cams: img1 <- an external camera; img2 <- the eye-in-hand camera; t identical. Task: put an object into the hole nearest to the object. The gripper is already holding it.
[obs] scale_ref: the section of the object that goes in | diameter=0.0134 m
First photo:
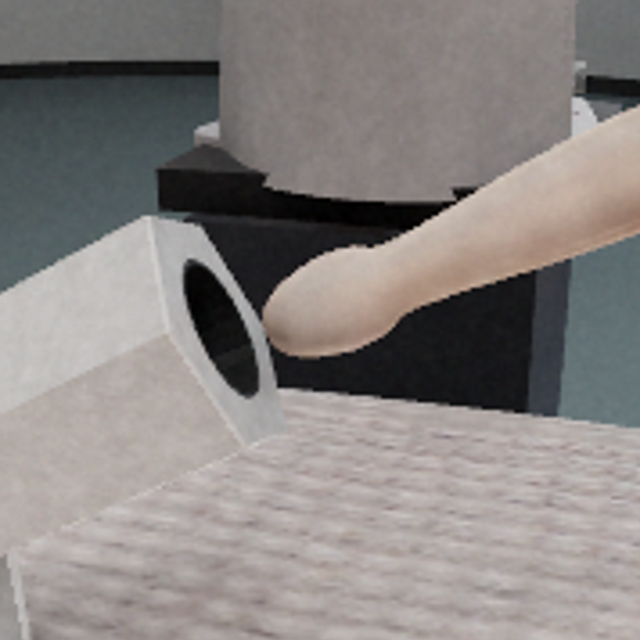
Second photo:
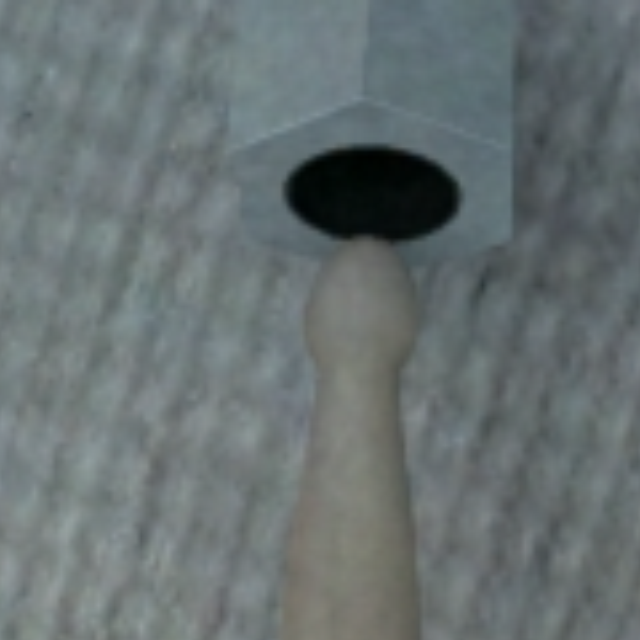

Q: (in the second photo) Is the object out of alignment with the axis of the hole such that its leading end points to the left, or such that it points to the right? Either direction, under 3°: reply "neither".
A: neither

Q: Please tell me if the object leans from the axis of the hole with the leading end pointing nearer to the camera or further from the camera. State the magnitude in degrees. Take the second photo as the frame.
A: nearer, 1°

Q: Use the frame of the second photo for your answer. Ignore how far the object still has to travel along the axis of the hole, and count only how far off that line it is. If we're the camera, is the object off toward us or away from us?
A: away from us
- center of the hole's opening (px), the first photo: (222, 327)
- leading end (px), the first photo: (267, 333)
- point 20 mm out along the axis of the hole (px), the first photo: (356, 265)
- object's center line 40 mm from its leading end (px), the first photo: (548, 211)
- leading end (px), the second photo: (367, 244)
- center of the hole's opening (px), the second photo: (372, 196)
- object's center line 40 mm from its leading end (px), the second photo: (354, 536)
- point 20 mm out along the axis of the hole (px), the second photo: (364, 329)
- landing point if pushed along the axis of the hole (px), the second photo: (369, 212)
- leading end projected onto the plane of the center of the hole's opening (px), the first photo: (233, 348)

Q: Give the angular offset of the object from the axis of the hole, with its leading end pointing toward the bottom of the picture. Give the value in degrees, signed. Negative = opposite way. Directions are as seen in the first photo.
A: -1
